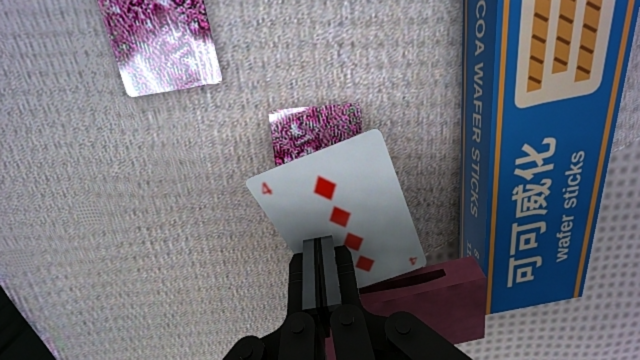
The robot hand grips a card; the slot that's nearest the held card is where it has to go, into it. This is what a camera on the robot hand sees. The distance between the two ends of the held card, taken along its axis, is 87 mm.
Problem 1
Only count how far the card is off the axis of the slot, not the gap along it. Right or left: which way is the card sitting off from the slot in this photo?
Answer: left
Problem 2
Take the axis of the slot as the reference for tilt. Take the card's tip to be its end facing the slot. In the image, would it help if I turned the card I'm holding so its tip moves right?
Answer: No
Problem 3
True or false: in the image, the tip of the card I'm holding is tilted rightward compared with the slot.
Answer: True
